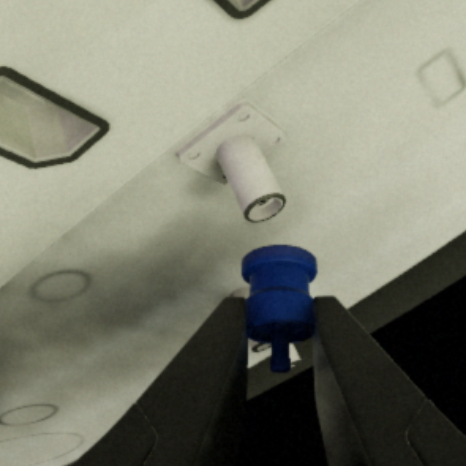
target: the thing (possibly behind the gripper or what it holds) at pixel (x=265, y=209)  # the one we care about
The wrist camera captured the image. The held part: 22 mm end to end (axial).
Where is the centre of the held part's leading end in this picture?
(279, 260)

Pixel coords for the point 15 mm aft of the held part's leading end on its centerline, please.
(280, 335)

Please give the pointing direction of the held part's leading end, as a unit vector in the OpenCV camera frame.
[0.00, -0.81, 0.59]

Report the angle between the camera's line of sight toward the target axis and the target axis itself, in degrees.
62

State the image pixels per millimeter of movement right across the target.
5.4

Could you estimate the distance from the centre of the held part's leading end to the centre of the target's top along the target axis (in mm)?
6.8

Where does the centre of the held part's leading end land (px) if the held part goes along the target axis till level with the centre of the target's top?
(265, 232)

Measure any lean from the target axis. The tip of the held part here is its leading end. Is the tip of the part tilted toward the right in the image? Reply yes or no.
yes

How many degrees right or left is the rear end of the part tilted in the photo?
22° left.

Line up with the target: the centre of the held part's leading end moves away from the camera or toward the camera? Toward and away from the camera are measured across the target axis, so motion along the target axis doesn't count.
Toward

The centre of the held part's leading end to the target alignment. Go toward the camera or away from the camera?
Toward

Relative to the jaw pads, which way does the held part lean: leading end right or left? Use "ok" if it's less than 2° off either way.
ok

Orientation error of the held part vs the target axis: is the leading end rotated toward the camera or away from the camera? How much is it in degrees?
6° away

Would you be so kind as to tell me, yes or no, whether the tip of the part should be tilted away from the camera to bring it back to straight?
No
